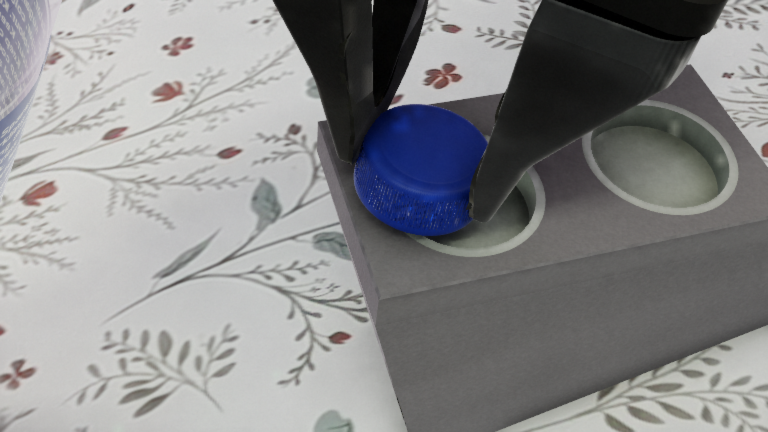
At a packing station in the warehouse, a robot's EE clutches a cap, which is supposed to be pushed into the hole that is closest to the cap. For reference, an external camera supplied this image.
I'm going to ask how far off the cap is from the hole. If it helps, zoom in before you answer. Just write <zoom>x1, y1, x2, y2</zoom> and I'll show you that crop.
<zoom>150, 0, 570, 420</zoom>
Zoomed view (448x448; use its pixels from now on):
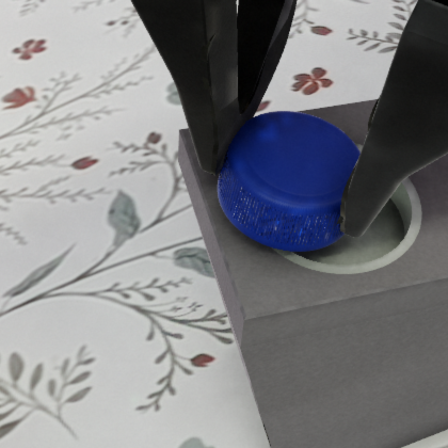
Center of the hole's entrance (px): [333, 202]
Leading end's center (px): [286, 197]
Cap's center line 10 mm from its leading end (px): [296, 164]
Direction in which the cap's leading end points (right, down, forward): [-0.18, 0.64, 0.74]
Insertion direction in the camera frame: [-0.08, 0.62, 0.78]
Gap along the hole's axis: 3 mm
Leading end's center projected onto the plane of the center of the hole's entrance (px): [284, 205]
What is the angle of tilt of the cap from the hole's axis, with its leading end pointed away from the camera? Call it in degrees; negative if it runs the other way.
-3.3
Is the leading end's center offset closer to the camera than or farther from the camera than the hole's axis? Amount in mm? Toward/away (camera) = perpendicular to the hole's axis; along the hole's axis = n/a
4 mm closer
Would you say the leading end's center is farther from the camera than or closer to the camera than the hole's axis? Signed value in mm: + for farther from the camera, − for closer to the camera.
-4
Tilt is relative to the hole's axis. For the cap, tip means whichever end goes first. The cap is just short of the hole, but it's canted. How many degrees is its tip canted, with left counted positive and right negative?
+5.6°
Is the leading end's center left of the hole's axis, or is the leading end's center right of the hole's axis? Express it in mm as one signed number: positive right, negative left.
-10
